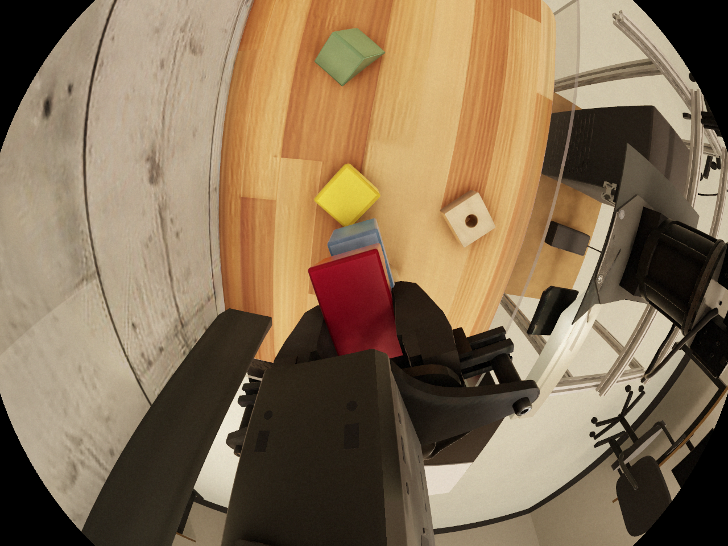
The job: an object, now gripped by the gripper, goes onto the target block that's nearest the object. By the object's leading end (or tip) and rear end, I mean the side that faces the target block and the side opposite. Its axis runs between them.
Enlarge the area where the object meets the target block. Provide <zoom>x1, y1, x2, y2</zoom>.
<zoom>260, 120, 500, 360</zoom>
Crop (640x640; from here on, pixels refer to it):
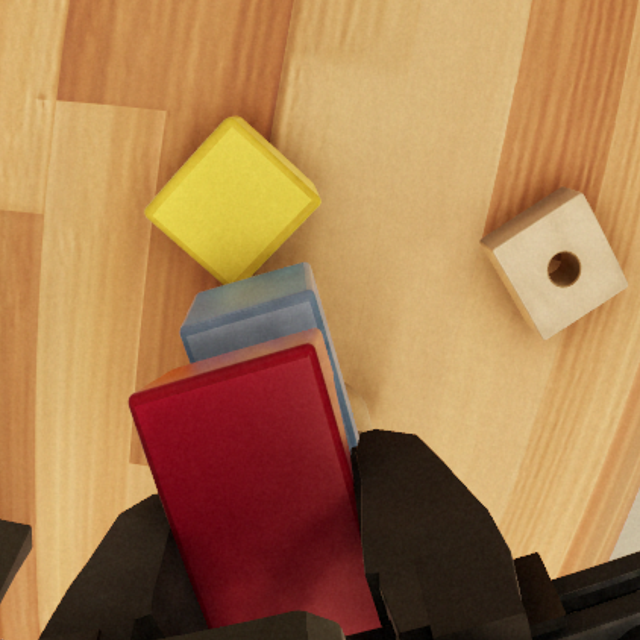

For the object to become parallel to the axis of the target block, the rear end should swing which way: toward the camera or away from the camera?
away

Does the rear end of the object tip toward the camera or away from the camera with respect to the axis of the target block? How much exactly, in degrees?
toward, 12 degrees

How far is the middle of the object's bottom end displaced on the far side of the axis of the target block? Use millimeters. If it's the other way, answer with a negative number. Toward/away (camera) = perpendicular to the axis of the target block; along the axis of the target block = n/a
+5.0

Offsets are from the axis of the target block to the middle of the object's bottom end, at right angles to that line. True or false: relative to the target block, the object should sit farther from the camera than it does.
False

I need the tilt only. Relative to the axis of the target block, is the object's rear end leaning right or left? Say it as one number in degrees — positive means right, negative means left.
-4
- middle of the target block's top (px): [288, 445]
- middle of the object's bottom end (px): [289, 498]
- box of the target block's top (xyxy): [175, 289, 385, 573]
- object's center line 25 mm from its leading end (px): [278, 550]
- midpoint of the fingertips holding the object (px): [279, 506]
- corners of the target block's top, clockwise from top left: [175, 330], [314, 289], [385, 544], [266, 573]
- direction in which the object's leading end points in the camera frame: [0.09, -0.21, 0.97]
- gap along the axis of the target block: 12.4 mm
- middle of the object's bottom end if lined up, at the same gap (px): [288, 475]
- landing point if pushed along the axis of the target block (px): [289, 467]
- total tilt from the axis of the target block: 13 degrees
